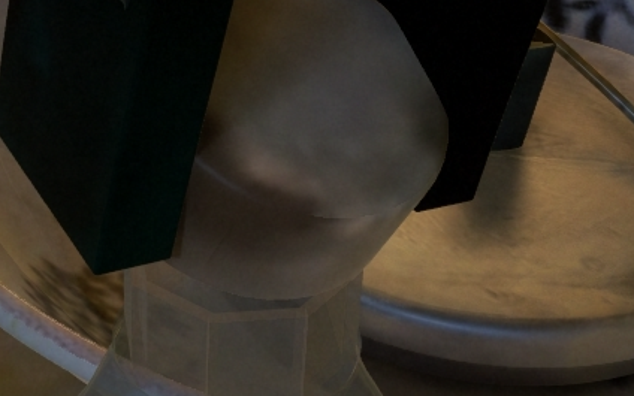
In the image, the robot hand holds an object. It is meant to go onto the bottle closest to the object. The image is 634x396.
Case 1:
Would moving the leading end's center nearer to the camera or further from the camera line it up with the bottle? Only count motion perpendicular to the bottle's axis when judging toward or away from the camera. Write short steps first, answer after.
Leading end at [239, 169], bottle at [240, 249]
Gap along the axis ≈ 10.7 mm
Pushed straight on, it lands at [236, 265]
Its miss has a component of 16.8 px nearer to the camera
Scale that way ≈ 6.36 px/mm
Offset = 16.8 / 6.36 = 2.6 mm
=> Further
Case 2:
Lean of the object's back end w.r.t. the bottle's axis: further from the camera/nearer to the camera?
Nearer
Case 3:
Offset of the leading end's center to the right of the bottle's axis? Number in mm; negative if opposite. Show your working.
Leading end at [239, 169], bottle at [240, 249]
Gap along the axis ≈ 10.7 mm
Pushed straight on, it lands at [236, 265]
Its miss has a component of 4.1 px to the left
Scale that way ≈ 10.72 px/mm
Offset = 4.1 / 10.72 = 0.4 mm
=> -0.4
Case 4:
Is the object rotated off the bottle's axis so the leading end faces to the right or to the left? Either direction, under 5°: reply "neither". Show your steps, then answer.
Leading end at [239, 169]
10 mm back along its center line: [280, 103]
If it were straight, that would be at [243, 72]
The difference has a component of 38.0 px to the right
At about 11.76 px/mm, that's 38.0 / 11.76 = 3.2 mm
Its back end leans asin(3.2 / 10) = 19° that way, so its leading end points to the left
=> Left
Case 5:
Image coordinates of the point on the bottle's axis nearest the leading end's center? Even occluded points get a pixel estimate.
[244, 153]
